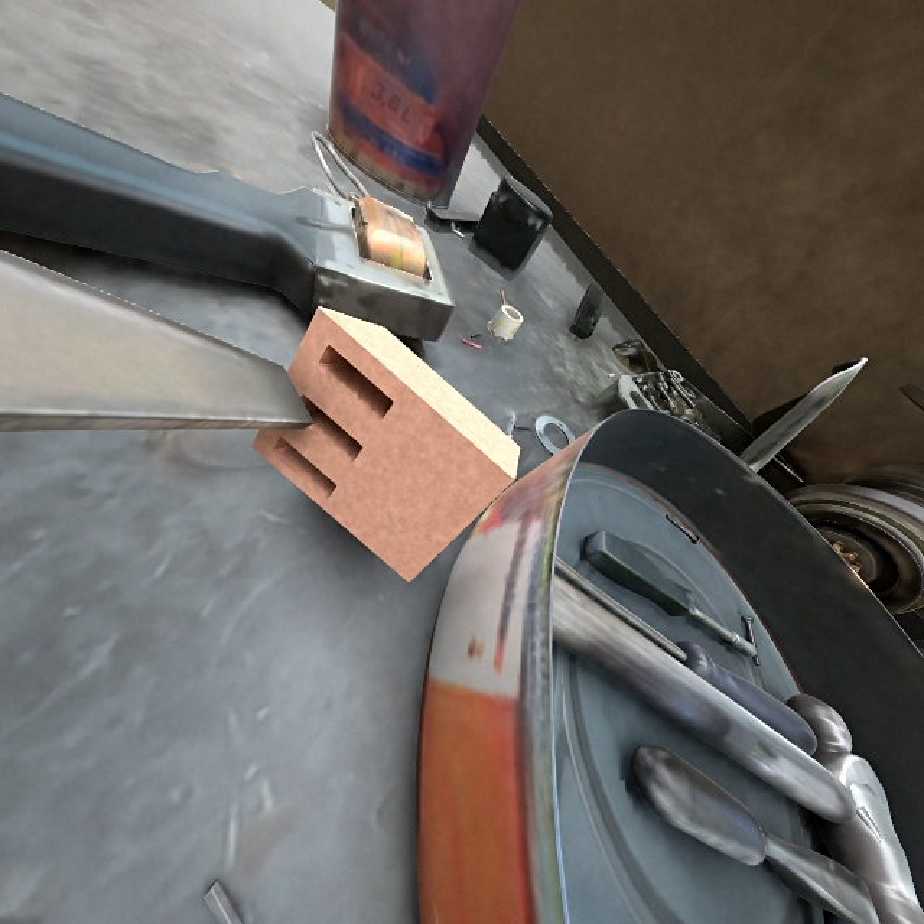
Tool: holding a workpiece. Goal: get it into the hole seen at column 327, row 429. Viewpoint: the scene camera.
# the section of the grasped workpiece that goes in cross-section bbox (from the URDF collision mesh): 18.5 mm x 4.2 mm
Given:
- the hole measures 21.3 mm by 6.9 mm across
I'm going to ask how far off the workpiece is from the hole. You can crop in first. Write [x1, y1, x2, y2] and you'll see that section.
[0, 220, 440, 660]
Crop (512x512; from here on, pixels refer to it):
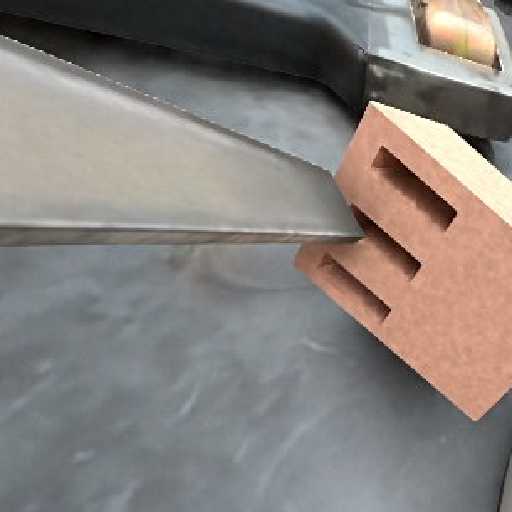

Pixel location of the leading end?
x=340, y=207

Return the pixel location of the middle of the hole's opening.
x=380, y=244

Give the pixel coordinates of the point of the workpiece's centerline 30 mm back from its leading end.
x=186, y=175

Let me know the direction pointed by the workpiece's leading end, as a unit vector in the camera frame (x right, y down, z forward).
[0.06, -0.09, 0.99]

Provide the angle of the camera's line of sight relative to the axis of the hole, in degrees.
40°

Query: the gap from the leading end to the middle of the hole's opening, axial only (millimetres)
2.5 mm

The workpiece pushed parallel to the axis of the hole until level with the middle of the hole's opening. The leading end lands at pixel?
x=349, y=206

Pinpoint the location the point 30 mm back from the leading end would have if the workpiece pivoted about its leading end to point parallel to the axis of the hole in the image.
x=164, y=224

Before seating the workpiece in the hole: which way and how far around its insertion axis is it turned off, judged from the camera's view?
clockwise 21°

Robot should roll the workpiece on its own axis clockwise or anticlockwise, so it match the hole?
anticlockwise

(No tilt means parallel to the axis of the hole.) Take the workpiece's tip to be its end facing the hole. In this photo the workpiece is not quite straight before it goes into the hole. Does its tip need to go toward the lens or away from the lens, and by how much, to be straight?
Toward the lens, 12°

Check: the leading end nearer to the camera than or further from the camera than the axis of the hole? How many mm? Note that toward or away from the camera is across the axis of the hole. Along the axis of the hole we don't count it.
Further, 5.3 mm

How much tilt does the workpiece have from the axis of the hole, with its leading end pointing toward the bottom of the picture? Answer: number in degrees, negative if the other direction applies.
+10

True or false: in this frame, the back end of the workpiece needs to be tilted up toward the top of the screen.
False
